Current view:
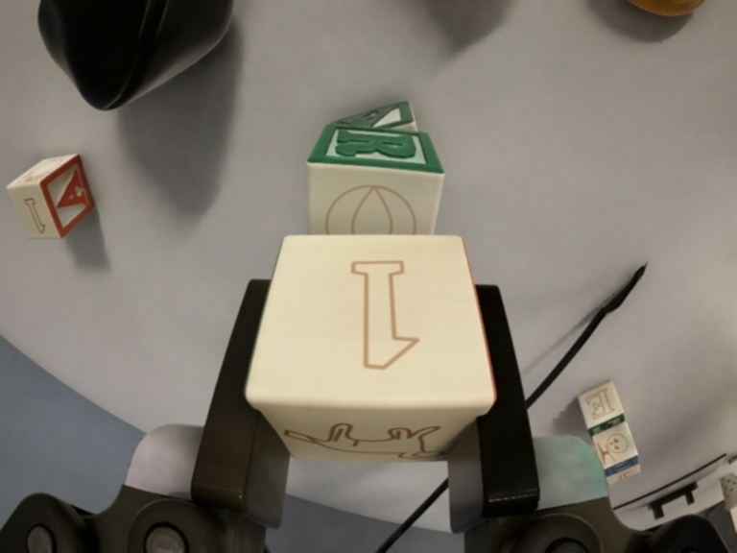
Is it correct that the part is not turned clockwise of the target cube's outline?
Yes

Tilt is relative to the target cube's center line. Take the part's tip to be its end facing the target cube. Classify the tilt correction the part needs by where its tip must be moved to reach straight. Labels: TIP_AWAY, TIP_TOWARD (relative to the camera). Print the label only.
TIP_AWAY

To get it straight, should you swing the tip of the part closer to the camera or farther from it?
farther

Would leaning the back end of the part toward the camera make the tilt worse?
No

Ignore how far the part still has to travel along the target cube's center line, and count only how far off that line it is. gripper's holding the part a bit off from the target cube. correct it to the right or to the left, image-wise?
to the left

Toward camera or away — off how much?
3.2 mm away from the camera.

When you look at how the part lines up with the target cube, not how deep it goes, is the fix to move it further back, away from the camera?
No

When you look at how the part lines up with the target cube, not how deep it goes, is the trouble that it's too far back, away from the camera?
Yes
